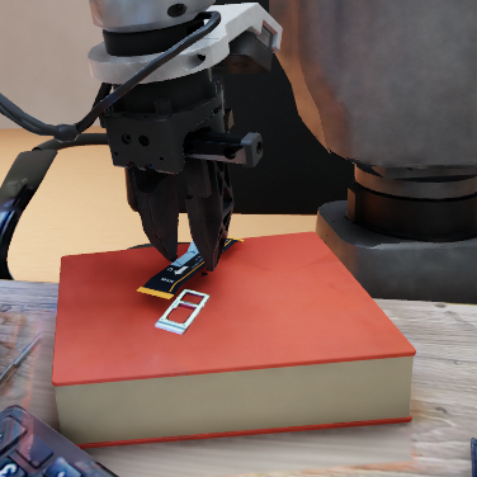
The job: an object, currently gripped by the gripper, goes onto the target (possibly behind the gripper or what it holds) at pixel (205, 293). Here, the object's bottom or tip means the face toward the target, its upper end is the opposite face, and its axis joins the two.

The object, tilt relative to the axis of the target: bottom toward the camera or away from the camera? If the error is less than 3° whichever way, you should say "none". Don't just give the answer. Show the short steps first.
Bottom at (196, 262)
10 mm back along its center line: (195, 246)
If it were straight, that would be at (195, 246)
The difference has a component of 0.7 px away from the camera
At about 0.86 px/mm, that's 0.7 / 0.86 = 0.8 mm
Its upper end leans asin(0.8 / 10) = 5° that way, so its bottom points toward the camera
=> Toward

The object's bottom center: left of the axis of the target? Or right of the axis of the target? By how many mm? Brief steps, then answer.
Bottom at (196, 262), target at (205, 293)
Gap along the axis ≈ 6.9 mm
Pushed straight on, it lands at (196, 273)
Its miss has a component of 7.4 px left
Scale that way ≈ 1.84 px/mm
Offset = 7.4 / 1.84 = 4.0 mm
=> Left, 4.0 mm

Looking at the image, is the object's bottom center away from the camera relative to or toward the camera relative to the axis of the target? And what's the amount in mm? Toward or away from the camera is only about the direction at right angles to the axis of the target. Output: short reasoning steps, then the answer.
Bottom at (196, 262), target at (205, 293)
Gap along the axis ≈ 6.9 mm
Pushed straight on, it lands at (196, 273)
Its miss has a component of 20.5 px away from the camera
Scale that way ≈ 0.98 px/mm
Offset = 20.5 / 0.98 = 20.9 mm
=> Away, 20.9 mm
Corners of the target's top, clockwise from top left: (58, 254), (314, 230), (422, 351), (50, 383)
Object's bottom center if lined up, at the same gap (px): (204, 282)
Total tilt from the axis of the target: 5°
